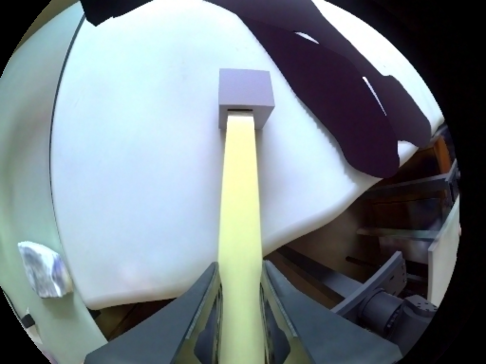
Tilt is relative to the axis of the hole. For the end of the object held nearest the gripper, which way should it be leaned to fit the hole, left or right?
right
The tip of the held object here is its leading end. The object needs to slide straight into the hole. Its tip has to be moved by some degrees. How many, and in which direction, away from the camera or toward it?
27 degrees, toward the camera.
